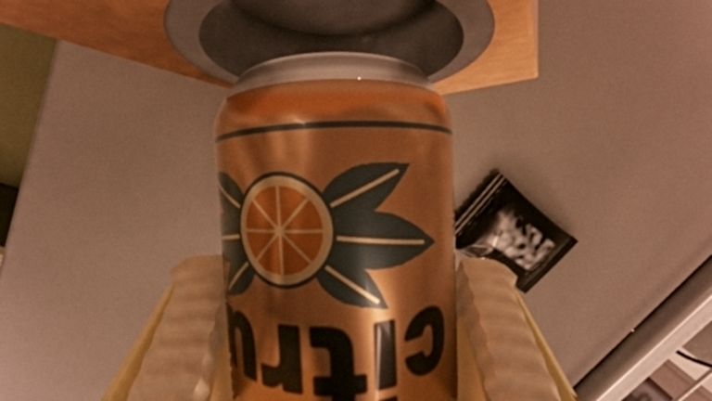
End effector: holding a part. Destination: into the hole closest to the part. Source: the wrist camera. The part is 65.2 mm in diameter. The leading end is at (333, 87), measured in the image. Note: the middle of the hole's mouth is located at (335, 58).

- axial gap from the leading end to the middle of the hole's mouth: 6.6 mm

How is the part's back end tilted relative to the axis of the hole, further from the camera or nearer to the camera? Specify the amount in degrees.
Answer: further, 1 deg

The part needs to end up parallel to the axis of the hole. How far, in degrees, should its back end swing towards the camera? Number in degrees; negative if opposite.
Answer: 1

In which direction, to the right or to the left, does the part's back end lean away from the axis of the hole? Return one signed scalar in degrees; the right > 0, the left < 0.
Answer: 1

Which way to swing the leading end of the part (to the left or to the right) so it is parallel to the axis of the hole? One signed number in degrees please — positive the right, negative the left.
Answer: 1

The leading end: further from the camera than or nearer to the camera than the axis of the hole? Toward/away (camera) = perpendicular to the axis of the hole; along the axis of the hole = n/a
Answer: further

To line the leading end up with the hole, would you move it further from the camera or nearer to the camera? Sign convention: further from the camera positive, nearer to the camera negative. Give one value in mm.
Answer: -4.1

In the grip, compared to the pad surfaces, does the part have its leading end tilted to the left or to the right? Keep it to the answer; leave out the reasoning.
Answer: left
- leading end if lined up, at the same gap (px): (335, 83)
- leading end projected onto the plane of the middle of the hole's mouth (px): (333, 64)
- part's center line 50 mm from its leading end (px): (341, 258)
